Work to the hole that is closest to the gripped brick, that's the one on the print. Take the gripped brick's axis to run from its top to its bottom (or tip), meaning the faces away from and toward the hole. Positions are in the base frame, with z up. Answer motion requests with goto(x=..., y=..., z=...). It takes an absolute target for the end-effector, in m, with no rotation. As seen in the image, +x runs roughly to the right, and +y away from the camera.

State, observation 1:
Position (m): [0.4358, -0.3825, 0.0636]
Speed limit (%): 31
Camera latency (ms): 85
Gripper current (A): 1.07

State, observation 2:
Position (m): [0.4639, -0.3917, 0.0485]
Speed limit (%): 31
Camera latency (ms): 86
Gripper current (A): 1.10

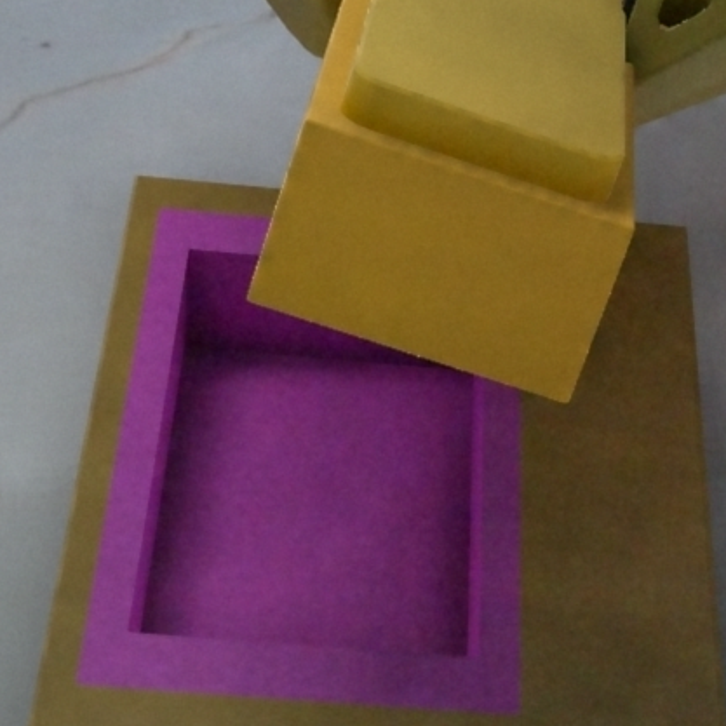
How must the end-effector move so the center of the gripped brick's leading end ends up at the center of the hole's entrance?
goto(x=0.4547, y=-0.3943, z=0.0222)

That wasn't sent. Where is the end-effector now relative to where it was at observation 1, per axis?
[0.0281, -0.0092, -0.0151]

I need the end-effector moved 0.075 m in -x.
goto(x=0.3889, y=-0.3917, z=0.0485)
